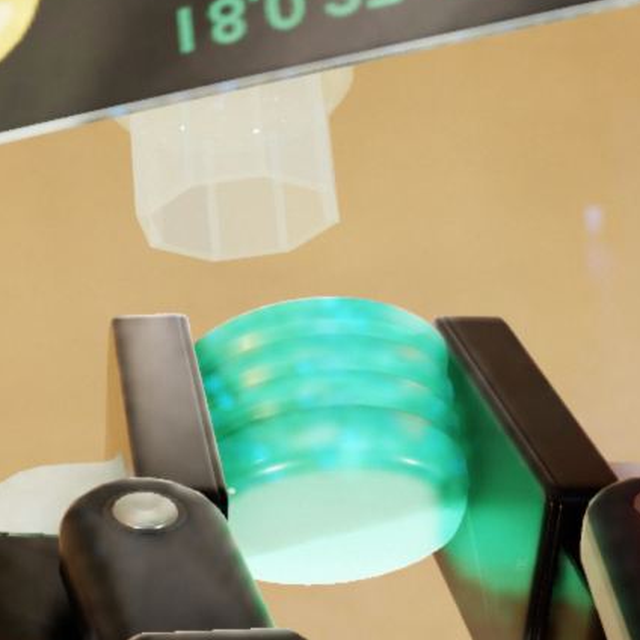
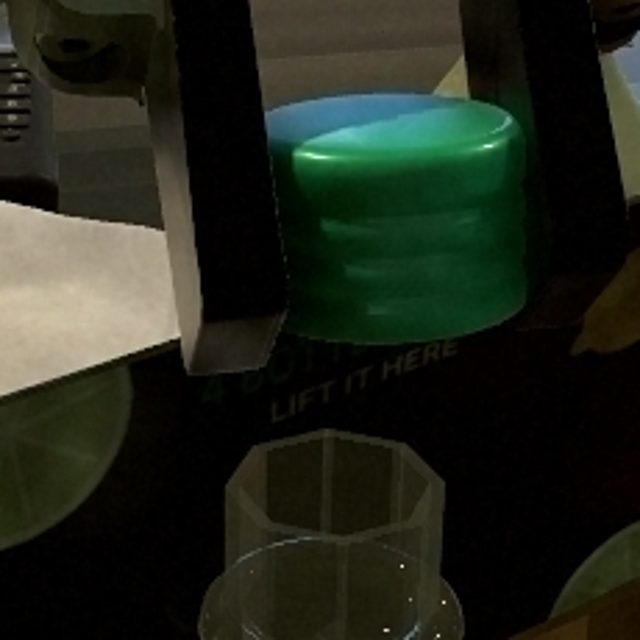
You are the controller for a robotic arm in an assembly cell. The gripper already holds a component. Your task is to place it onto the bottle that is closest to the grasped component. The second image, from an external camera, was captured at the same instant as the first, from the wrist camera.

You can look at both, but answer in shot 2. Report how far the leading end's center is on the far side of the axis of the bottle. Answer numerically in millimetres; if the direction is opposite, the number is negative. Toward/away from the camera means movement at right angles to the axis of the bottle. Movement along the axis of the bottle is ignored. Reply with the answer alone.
3.8

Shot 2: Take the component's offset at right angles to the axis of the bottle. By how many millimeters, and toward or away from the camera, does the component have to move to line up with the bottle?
3.8 mm toward the camera.

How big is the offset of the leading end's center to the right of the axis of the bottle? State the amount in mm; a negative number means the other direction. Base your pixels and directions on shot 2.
4.3

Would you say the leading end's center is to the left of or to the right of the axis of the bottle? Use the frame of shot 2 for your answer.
right

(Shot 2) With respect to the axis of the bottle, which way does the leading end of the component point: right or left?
right

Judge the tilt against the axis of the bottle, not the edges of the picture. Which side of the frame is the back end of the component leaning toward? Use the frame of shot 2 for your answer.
Left

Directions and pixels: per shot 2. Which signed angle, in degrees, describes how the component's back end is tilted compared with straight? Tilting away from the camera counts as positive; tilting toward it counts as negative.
+11°
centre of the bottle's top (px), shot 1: (238, 217)
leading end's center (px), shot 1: (310, 369)
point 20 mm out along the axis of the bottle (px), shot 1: (255, 407)
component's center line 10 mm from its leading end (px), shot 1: (321, 461)
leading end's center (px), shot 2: (388, 303)
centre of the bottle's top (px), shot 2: (335, 484)
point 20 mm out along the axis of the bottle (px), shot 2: (340, 294)
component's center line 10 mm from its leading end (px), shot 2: (385, 196)
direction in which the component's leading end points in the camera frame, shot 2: [0.02, 0.93, 0.38]
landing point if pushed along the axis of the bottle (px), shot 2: (381, 465)
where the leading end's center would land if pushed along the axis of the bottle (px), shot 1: (293, 204)
